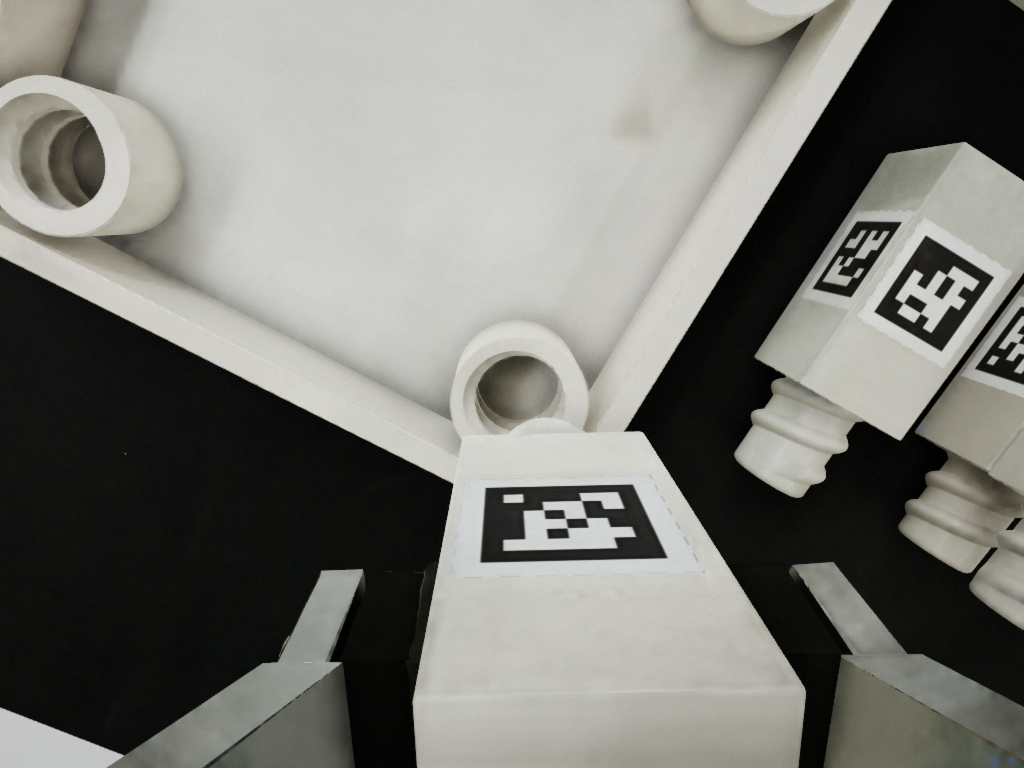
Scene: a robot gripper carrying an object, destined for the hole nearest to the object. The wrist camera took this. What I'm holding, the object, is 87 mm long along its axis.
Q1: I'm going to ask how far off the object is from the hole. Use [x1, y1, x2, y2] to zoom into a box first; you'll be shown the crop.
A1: [140, 188, 720, 768]
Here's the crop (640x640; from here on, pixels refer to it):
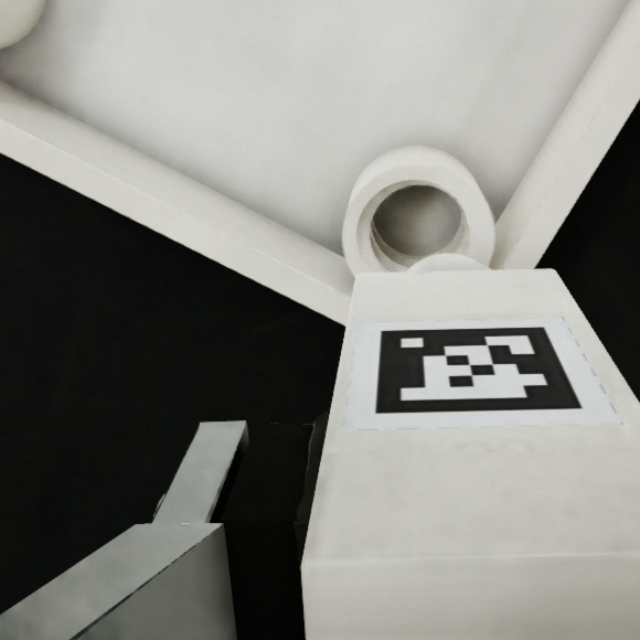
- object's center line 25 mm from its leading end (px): (456, 360)
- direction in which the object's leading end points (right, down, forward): [-0.01, -0.25, 0.97]

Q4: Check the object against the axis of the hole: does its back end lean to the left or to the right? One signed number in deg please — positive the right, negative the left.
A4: 0

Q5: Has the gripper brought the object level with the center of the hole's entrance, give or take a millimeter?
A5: no
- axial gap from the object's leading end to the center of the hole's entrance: 19 mm
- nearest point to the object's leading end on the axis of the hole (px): (417, 262)
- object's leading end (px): (446, 302)

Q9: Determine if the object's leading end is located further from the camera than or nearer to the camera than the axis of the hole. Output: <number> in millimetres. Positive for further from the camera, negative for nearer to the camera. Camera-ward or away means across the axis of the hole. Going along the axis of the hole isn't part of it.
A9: 9
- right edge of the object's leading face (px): (499, 294)
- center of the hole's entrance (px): (414, 235)
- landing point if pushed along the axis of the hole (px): (440, 270)

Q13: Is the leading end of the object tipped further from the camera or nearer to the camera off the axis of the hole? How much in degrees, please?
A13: 0°
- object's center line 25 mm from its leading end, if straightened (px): (457, 360)
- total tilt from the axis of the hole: 0°
